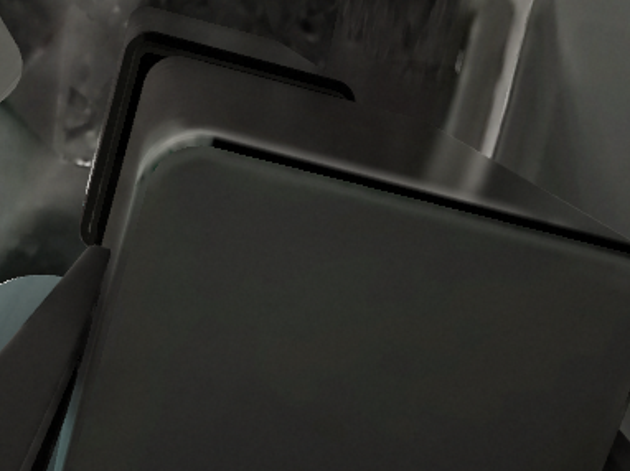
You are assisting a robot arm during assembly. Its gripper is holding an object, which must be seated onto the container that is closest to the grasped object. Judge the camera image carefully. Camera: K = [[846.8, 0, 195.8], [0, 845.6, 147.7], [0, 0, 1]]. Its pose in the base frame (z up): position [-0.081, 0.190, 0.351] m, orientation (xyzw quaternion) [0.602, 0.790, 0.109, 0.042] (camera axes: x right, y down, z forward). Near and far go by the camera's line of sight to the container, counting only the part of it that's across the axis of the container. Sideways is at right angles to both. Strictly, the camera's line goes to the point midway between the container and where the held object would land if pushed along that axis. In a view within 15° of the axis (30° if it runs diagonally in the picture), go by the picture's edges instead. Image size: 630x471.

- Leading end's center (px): [262, 230]
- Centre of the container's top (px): [219, 176]
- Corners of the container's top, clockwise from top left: [141, 40], [356, 100], [290, 300], [84, 250]
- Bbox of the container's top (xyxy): [84, 40, 356, 300]
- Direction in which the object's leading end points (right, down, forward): [-0.05, -0.21, 0.98]
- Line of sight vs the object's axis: 19 deg
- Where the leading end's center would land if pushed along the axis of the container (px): [239, 177]
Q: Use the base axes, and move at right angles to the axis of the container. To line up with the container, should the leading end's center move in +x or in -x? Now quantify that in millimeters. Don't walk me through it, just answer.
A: +x, 1.0 mm
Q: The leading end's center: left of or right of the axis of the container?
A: Right
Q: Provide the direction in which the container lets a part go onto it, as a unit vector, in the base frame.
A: [0.00, 0.00, -1.00]
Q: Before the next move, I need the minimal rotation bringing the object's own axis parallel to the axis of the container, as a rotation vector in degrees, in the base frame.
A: [-1, 0, 0]
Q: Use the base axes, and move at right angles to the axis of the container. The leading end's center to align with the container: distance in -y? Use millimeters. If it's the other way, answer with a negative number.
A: 5.5
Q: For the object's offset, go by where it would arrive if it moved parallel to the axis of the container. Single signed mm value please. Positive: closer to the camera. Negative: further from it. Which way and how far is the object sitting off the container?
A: -2.5
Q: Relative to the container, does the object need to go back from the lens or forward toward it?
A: Forward toward the lens, 2.5 mm.
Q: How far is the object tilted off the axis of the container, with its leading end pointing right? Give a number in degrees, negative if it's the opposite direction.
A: 1
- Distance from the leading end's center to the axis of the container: 5.6 mm
